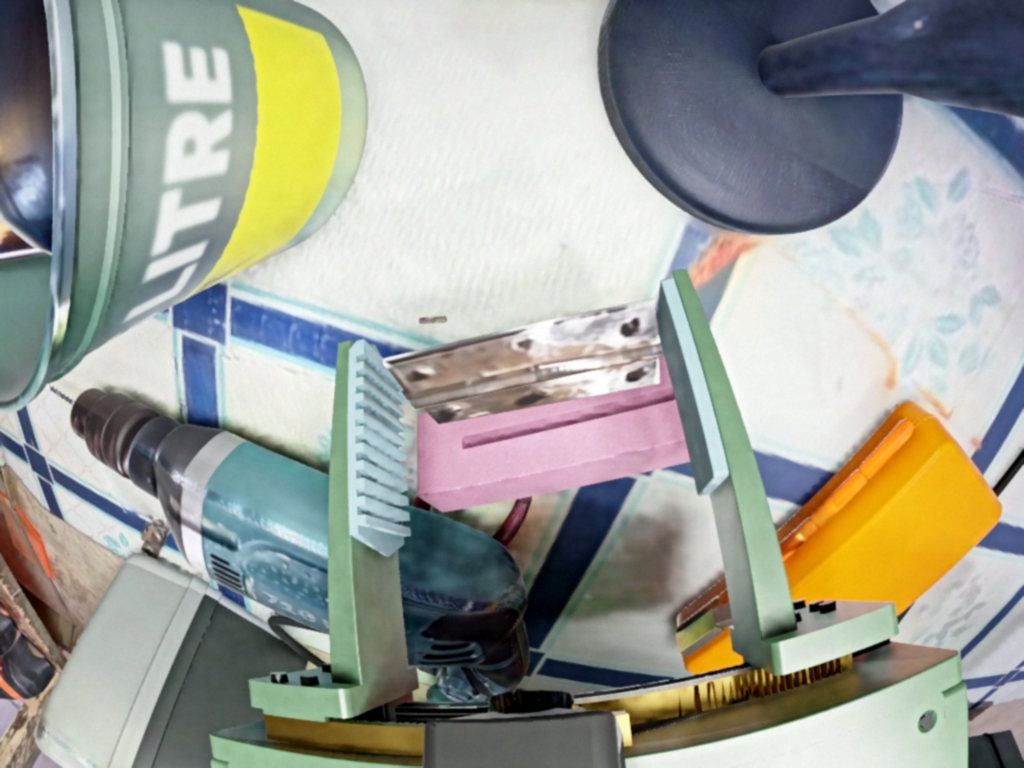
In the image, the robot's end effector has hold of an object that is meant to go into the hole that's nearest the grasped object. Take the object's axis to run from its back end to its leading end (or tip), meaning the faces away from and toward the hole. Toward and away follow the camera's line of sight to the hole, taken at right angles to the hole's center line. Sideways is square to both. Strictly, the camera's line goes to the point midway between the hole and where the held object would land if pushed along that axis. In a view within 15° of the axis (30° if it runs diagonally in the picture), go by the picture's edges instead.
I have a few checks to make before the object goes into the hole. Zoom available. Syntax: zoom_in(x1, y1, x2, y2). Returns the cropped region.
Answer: zoom_in(420, 150, 840, 570)
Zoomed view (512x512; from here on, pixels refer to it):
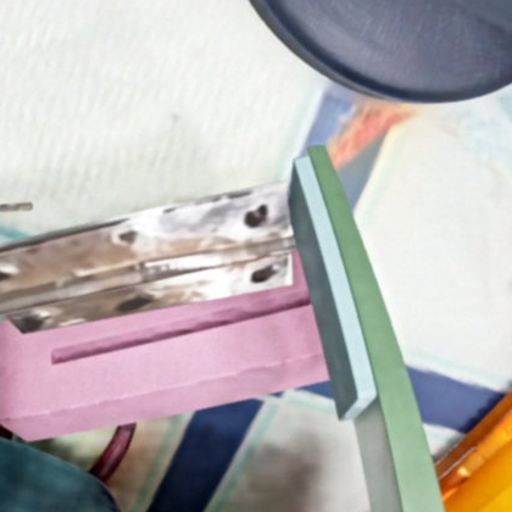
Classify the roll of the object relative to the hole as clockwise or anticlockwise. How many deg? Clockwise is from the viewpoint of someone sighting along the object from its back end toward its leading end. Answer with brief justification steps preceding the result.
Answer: Across its leading end, its midline runs from [22, 332] to [291, 282]
Matched to the hole, that would run from [22, 332] to [291, 282]
So it's rolled about 0°
Answer: 0 deg
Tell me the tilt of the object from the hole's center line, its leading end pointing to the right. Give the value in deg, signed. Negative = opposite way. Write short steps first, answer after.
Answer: Leading end at [154, 308]
30 mm back along its center line: [132, 243]
If it were straight, that would be at [118, 244]
The difference has a component of 13.4 px to the right
At about 4.73 px/mm, that's 13.4 / 4.73 = 2.8 mm
Its back end leans asin(2.8 / 30) = 5° that way, so its leading end points to the left
Answer: -5
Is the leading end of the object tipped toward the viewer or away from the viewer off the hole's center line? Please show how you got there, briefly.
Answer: If it were straight, the object would be seen about 31° from end-on
It's seen about 29° from end-on
Its back end leans 31 - 29 = 2° toward the viewer, so its leading end points away from the viewer
Answer: away
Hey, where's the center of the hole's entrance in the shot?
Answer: [177, 328]
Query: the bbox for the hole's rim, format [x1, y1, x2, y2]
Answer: [50, 292, 311, 363]
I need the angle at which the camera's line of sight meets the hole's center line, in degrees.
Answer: 29 deg
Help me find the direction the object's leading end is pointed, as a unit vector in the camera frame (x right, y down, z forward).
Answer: [0.21, 0.49, 0.85]
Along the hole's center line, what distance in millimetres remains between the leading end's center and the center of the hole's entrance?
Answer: 14.8 mm
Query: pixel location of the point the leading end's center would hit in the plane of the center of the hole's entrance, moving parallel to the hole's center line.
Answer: [168, 333]
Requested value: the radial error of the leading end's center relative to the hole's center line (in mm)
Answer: 2.7 mm
